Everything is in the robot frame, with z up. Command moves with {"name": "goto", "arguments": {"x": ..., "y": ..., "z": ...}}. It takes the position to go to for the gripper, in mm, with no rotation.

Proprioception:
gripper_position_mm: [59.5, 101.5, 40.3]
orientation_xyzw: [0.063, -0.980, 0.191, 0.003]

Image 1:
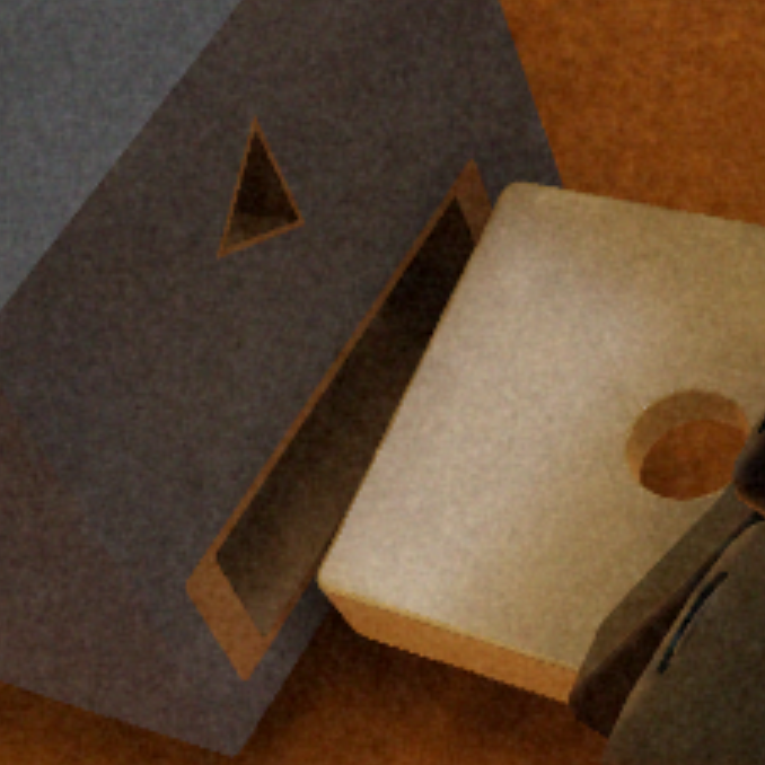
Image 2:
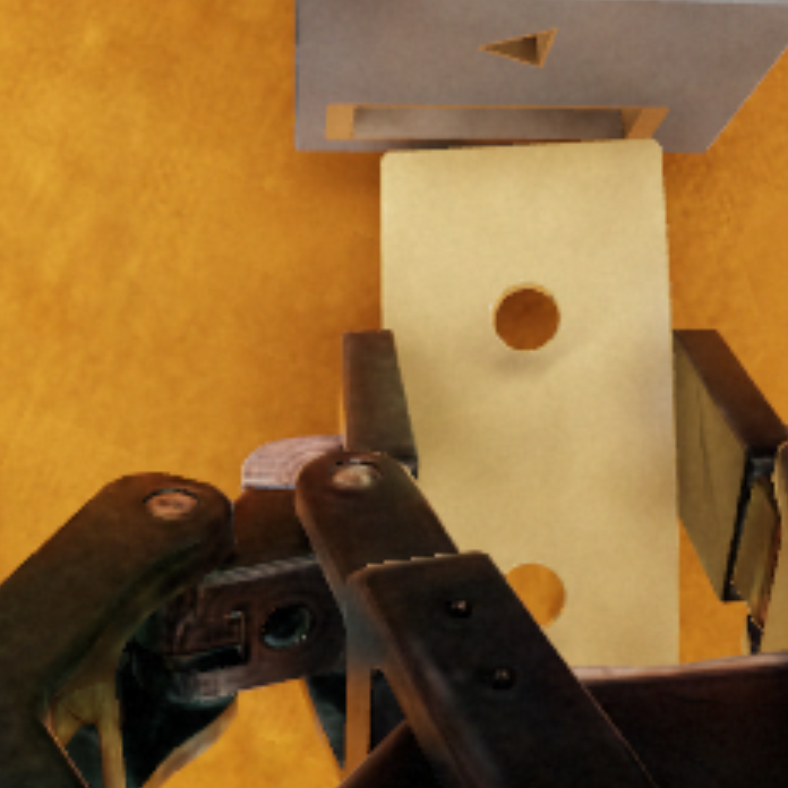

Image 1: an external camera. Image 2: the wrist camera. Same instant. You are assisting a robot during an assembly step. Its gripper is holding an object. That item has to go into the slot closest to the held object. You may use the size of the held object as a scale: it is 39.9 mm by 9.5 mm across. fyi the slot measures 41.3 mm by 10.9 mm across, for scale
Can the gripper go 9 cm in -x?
{"name": "goto", "arguments": {"x": -30.5, "y": 101.5, "z": 40.3}}
